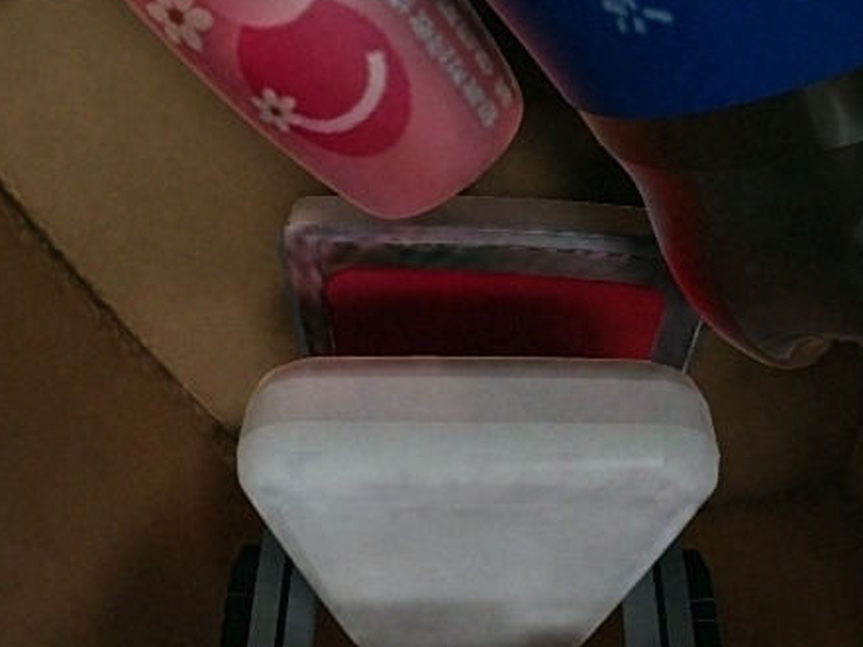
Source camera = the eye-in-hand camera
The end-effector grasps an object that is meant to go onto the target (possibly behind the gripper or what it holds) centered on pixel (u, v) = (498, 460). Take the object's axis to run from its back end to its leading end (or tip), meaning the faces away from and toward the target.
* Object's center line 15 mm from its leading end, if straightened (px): (470, 575)
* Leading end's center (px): (471, 510)
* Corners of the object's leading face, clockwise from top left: (264, 347), (693, 355), (571, 585), (361, 583)

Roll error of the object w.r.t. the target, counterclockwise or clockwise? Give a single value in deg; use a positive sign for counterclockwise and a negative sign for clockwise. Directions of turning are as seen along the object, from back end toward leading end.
0
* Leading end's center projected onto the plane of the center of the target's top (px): (471, 428)

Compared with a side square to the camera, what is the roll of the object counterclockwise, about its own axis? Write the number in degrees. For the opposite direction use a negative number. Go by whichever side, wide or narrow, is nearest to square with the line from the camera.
-1
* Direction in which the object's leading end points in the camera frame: [0.01, -0.85, 0.52]
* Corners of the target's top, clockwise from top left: (272, 236), (750, 254), (610, 572), (358, 569)
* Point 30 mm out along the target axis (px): (501, 571)
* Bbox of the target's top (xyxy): [272, 236, 750, 572]

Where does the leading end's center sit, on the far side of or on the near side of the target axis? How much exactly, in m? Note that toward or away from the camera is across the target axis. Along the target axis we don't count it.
Near side, 0.0123 m

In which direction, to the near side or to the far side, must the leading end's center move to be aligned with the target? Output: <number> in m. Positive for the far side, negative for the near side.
0.0123
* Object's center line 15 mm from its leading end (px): (470, 578)

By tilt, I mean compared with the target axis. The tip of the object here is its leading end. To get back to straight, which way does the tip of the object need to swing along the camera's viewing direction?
Away from the camera

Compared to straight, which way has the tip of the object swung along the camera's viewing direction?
Toward the camera
